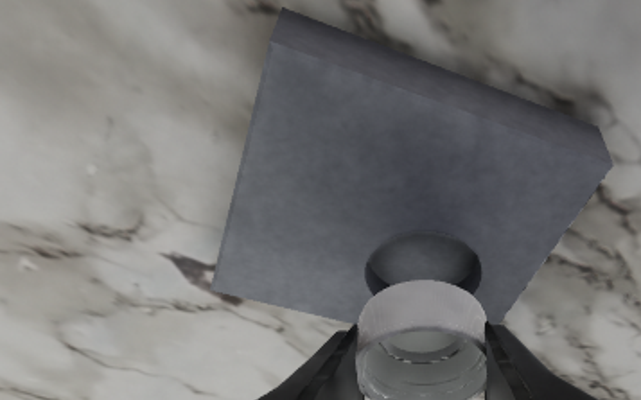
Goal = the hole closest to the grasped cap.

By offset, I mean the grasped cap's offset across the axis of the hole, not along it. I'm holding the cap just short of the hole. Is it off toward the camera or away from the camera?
It's off toward the camera.
